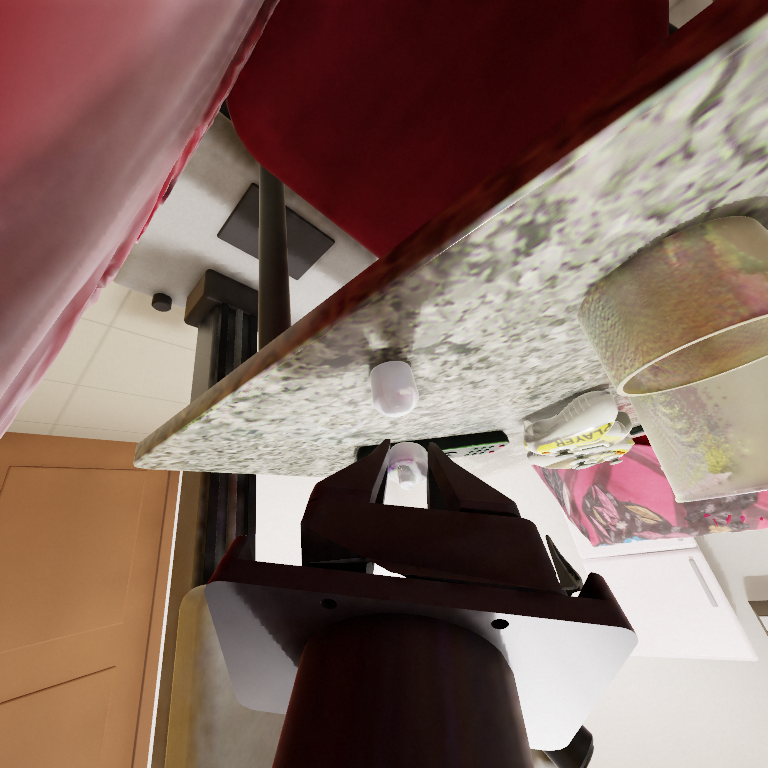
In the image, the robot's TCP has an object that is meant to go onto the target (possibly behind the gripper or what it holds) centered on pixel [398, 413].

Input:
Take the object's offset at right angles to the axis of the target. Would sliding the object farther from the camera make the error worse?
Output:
No
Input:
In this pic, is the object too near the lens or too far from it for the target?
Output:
Too near
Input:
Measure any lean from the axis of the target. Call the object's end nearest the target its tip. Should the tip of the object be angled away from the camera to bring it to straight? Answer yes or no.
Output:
no
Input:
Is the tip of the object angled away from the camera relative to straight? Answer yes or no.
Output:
yes
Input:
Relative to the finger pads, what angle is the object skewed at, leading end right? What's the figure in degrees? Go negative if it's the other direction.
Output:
0
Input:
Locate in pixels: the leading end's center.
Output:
[408, 454]
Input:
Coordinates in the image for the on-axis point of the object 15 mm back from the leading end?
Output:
[407, 476]
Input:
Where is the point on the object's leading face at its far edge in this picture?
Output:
[408, 467]
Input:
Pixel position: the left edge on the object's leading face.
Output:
[388, 455]
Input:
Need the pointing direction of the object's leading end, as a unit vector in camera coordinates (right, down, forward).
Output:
[0.08, -0.60, 0.80]
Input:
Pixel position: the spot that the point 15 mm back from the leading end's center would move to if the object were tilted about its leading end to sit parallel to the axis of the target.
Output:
[413, 481]
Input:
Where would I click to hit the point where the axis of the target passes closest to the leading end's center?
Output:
[407, 456]
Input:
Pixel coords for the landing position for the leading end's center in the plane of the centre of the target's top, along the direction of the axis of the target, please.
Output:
[398, 410]
